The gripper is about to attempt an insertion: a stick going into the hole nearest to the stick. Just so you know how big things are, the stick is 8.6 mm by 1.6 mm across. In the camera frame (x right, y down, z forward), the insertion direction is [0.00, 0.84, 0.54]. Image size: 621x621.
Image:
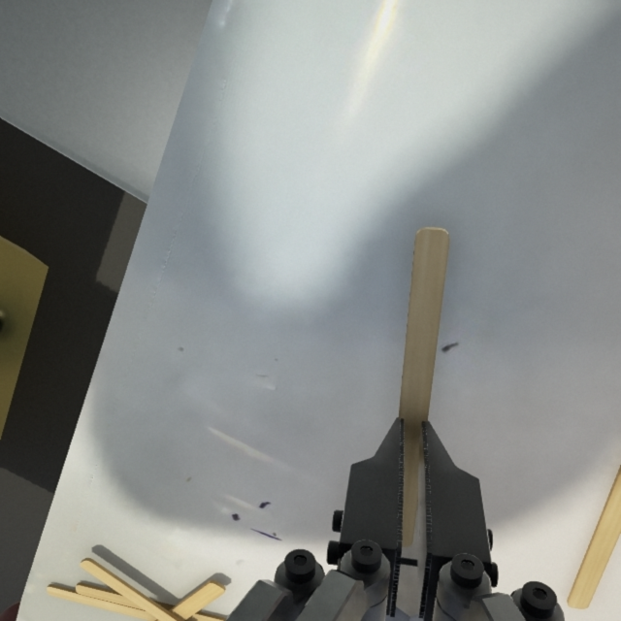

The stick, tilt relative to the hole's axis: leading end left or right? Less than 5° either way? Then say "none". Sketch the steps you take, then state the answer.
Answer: Leading end at [399, 544]
50 mm back along its center line: [411, 427]
If it were straight, that would be at [412, 437]
The difference has a component of 2.1 px left
At about 3.42 px/mm, that's 2.1 / 3.42 = 0.6 mm
Its back end leans asin(0.6 / 50) = 1° that way, so its leading end points right
=> none
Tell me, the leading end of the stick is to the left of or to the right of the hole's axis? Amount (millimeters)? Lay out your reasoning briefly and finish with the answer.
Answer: Leading end at [399, 544], hole at [411, 562]
Gap along the axis ≈ 7.7 mm
Pushed straight in, it lands at [397, 558]
Its miss has a component of 14.7 px left
Scale that way ≈ 2.97 px/mm
Offset = 14.7 / 2.97 = 4.9 mm
=> left, 4.9 mm
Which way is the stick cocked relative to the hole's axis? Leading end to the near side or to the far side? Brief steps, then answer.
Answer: If it were straight, the stick would be seen about 37° from end-on
It's seen about 42° from end-on
Its back end leans 42 - 37 = 5° to the far side, so its leading end points to the near side
=> near side
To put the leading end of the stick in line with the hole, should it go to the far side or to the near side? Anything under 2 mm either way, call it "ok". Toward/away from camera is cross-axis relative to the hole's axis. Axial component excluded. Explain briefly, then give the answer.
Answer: Leading end at [399, 544], hole at [411, 562]
Gap along the axis ≈ 7.7 mm
Pushed straight in, it lands at [397, 558]
Its miss has a component of 0.8 px to the far side
Scale that way ≈ 2.52 px/mm
Offset = 0.8 / 2.52 = 0.3 mm
=> ok
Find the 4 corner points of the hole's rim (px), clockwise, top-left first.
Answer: [398, 557], [425, 561], [425, 567], [398, 563]
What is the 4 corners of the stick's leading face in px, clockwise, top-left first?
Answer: [387, 541], [411, 543], [411, 547], [387, 544]
